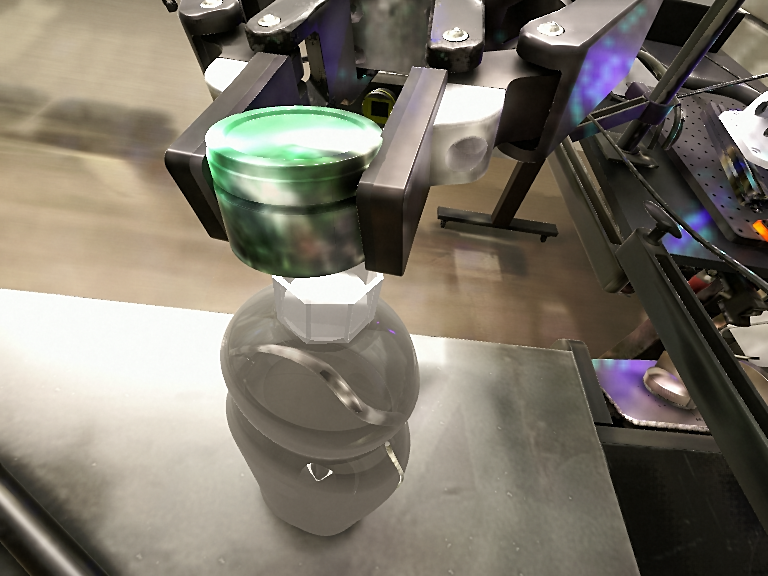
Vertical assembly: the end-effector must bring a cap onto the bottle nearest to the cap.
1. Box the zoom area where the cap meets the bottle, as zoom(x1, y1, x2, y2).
zoom(150, 60, 420, 330)
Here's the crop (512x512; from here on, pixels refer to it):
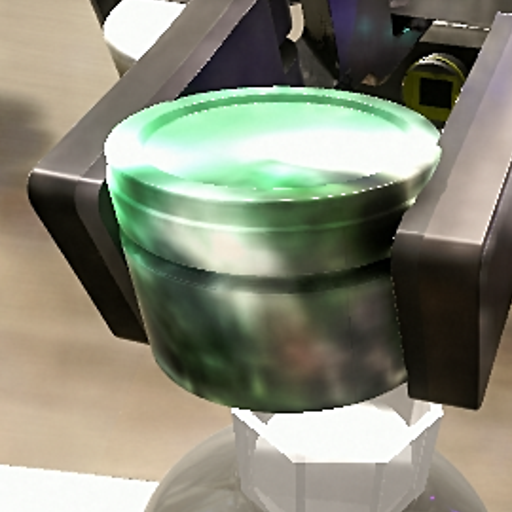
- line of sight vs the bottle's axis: 42 degrees
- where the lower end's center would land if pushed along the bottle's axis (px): [301, 375]
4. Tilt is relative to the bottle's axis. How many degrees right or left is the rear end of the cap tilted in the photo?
5° left.
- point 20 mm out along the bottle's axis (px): [347, 239]
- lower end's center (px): [301, 324]
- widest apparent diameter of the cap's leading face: 291 px
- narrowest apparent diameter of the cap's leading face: 157 px
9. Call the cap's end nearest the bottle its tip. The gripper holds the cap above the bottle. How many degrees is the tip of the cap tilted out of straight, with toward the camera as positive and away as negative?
+12°
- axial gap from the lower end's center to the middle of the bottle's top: 8.1 mm
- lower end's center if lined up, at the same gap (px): [341, 329]
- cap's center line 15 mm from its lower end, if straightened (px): [300, 205]
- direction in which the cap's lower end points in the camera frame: [-0.05, 0.76, 0.65]
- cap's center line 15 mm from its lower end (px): [287, 187]
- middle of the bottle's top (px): [339, 379]
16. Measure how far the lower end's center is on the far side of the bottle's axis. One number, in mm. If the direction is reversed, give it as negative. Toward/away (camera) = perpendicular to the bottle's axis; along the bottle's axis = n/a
0.5
